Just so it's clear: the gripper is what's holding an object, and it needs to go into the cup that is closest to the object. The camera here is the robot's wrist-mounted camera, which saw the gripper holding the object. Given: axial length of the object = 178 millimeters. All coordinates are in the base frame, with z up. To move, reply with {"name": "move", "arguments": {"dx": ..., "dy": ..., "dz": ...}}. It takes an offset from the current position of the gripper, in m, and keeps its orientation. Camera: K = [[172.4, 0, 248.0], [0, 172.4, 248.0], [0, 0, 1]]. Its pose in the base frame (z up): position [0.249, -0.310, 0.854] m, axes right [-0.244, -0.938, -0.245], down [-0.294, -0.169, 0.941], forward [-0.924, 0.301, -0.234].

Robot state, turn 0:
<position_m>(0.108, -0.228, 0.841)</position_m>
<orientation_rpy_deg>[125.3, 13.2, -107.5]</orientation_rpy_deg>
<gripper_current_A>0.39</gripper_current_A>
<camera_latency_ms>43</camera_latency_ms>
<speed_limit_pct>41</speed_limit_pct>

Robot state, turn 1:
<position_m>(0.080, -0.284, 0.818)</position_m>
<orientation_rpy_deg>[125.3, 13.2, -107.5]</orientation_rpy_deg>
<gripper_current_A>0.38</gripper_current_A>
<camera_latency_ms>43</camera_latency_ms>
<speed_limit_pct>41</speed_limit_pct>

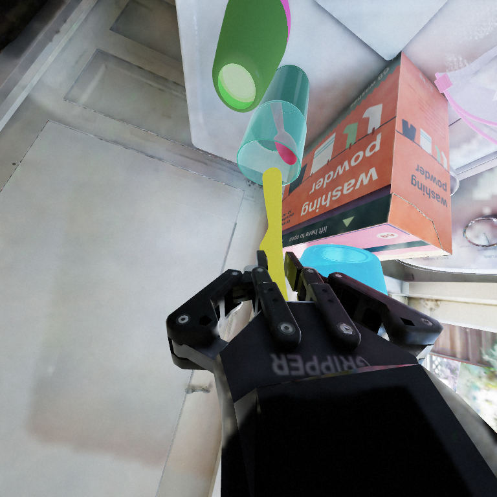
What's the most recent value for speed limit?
41%
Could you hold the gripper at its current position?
{"name": "move", "arguments": {"dx": 0.000, "dy": 0.000, "dz": 0.000}}
